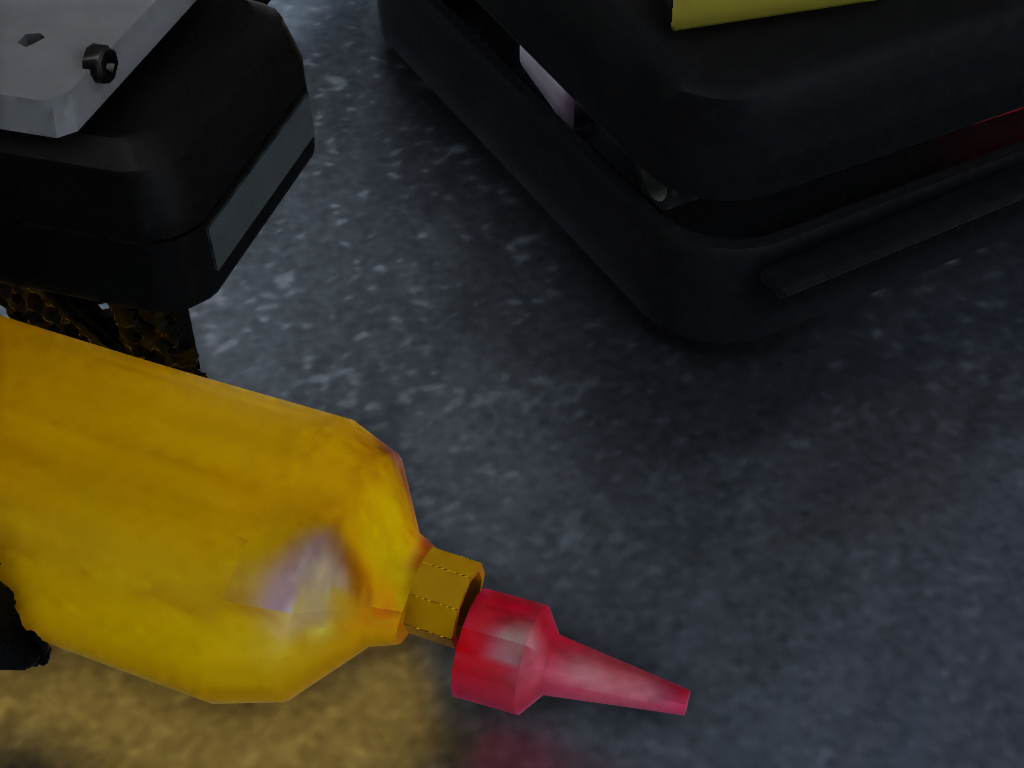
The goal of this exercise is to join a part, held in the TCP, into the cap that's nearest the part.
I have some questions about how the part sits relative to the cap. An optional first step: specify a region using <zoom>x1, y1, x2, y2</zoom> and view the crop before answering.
<zoom>250, 408, 610, 768</zoom>
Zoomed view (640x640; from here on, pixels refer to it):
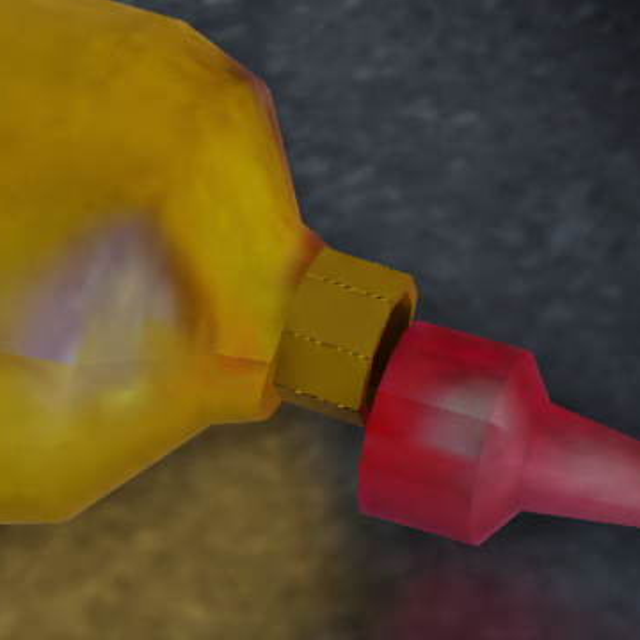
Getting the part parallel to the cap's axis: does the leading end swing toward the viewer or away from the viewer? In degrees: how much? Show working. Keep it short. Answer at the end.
Leading end at (389, 352)
30 mm back along its center line: (107, 258)
If it were straight, that would be at (107, 273)
The difference has a component of 4.7 px toward the viewer
At about 3.55 px/mm, that's 4.7 / 3.55 = 1.3 mm
Its tail end leans asin(1.3 / 30) = 2° that way, so its leading end points away from the viewer
Answer: 2 degrees toward
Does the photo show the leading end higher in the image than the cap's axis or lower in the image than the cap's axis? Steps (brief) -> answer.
Leading end at (389, 352), cap at (394, 417)
Gap along the axis ≈ 1.6 mm
Pushed straight in, it lands at (404, 356)
Its miss has a component of 61.4 px toward the top of the picture
Scale that way ≈ 10.49 px/mm
Offset = 61.4 / 10.49 = 5.9 mm
Answer: higher
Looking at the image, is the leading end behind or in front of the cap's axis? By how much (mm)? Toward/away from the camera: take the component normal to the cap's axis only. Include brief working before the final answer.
Leading end at (389, 352), cap at (394, 417)
Gap along the axis ≈ 1.6 mm
Pushed straight in, it lands at (404, 356)
Its miss has a component of 6.6 px toward the viewer
Scale that way ≈ 2.46 px/mm
Offset = 6.6 / 2.46 = 2.7 mm
Answer: 2.7 mm in front
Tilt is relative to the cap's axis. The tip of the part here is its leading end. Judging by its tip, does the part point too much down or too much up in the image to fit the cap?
down
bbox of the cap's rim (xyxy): [363, 332, 424, 501]
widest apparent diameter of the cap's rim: 175 px
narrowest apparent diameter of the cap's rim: 41 px
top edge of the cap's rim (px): (418, 332)
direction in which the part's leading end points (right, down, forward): [0.94, 0.28, -0.22]
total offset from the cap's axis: 6.4 mm
